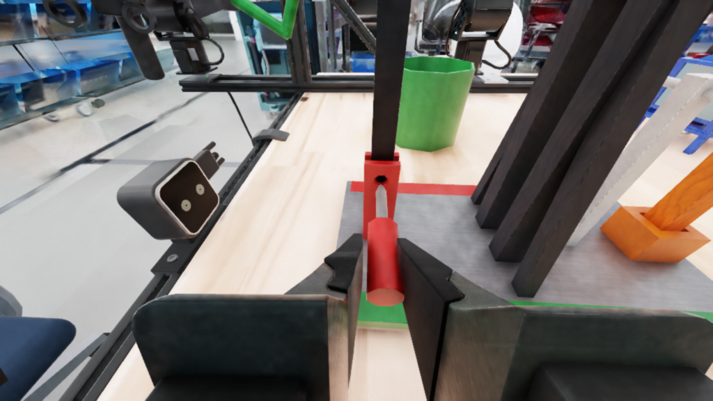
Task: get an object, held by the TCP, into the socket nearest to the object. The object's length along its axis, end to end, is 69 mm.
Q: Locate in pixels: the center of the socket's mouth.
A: x=381, y=181
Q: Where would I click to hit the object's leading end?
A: x=380, y=185
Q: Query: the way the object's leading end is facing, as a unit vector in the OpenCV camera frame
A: [0.05, -0.66, 0.75]
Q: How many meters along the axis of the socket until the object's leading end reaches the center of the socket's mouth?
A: 0.0085 m
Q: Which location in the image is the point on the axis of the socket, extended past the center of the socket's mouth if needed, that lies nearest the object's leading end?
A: x=381, y=189
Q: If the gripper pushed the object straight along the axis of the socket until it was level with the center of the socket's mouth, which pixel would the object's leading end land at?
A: x=380, y=177
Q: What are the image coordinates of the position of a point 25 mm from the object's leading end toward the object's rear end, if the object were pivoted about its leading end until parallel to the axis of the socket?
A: x=381, y=214
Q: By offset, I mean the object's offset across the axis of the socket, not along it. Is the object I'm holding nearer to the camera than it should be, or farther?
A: It's nearer than it should be.
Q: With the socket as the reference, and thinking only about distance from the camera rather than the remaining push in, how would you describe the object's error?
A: Closer to the camera than the target
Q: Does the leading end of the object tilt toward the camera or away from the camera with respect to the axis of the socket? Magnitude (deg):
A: 1 degree toward
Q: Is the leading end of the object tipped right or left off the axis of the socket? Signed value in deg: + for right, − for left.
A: -1
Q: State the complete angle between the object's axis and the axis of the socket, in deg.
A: 1
